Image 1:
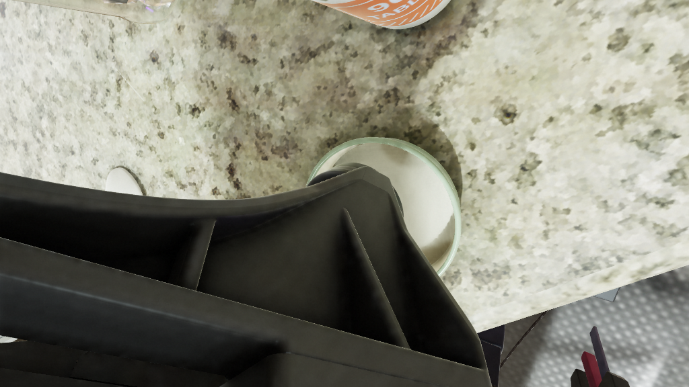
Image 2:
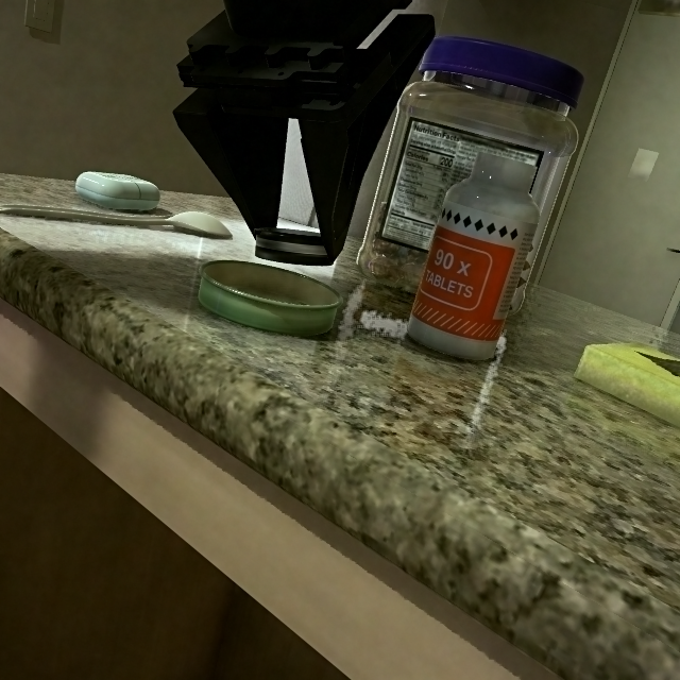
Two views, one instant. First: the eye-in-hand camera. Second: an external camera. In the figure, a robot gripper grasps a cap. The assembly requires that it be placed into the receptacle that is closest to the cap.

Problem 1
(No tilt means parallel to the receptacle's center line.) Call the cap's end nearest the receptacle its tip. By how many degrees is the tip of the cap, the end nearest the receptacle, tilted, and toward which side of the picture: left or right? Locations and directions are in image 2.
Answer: 7° to the right
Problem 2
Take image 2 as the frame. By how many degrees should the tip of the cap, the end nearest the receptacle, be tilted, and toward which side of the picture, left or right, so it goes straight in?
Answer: 7° to the left
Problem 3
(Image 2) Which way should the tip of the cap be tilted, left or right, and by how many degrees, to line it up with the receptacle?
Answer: Left, 7 degrees
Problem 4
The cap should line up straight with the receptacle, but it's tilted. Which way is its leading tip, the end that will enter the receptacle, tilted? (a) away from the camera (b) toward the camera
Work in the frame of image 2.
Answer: b
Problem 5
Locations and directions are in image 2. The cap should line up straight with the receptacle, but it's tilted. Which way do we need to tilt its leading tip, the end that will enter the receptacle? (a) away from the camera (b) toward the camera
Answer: a
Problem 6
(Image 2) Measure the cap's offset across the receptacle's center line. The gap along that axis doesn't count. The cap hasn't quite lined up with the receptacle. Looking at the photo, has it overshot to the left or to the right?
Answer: It has overshot to the right.
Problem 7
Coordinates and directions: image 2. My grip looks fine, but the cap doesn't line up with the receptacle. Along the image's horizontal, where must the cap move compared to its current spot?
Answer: To the left of it.
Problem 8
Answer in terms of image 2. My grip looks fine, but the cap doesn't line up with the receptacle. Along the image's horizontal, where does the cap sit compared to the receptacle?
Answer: To the right of it.
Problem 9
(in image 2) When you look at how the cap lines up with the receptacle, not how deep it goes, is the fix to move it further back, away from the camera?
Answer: No
